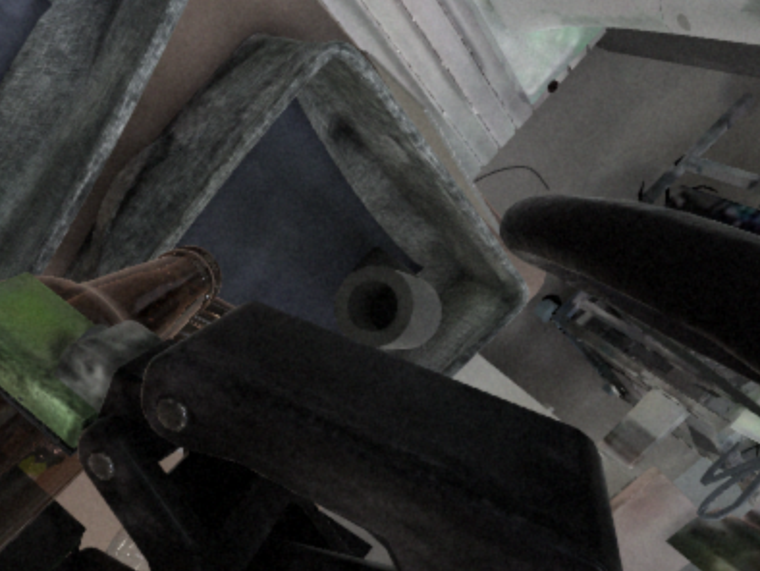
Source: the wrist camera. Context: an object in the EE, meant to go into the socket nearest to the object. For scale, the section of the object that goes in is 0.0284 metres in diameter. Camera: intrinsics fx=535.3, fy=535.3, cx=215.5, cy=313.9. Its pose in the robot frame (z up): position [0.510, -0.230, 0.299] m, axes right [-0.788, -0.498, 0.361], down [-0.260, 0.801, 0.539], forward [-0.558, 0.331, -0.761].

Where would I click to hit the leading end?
(194, 274)
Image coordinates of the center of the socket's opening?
(371, 305)
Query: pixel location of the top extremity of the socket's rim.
(377, 280)
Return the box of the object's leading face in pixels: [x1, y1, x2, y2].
[167, 244, 223, 303]
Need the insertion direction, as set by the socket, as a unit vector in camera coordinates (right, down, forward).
[0.62, 0.07, 0.78]
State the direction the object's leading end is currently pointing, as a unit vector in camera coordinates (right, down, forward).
[0.40, -0.35, 0.85]
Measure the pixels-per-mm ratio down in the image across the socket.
1.6
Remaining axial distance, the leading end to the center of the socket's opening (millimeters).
Hard to tell from this far: about 143 to 179 mm. A closer look would help.
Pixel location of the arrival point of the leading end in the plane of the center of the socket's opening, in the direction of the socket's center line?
(355, 305)
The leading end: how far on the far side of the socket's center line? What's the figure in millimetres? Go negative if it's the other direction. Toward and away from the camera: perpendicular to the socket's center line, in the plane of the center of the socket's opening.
10.4
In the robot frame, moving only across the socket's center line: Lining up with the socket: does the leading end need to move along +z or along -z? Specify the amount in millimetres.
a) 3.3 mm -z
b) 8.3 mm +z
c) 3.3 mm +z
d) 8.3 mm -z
b
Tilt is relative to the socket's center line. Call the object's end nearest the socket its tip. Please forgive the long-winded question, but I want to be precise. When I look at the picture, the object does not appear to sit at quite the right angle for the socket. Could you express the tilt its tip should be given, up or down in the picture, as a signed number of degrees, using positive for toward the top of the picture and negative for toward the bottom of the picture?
-21°
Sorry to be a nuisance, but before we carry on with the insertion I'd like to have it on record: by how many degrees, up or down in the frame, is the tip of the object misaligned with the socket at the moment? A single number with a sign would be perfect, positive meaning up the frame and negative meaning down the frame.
+21°
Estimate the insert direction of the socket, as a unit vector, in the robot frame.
[-0.94, 0.00, -0.33]
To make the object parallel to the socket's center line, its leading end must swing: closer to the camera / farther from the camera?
Closer
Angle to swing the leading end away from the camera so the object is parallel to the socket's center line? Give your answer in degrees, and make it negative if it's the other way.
-18
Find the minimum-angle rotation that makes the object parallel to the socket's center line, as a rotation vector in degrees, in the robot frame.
[4, 25, -11]
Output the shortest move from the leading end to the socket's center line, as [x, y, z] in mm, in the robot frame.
[-2.9, -5.8, 8.3]
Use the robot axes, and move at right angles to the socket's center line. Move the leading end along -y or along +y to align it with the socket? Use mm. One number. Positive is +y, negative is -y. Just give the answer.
-5.8
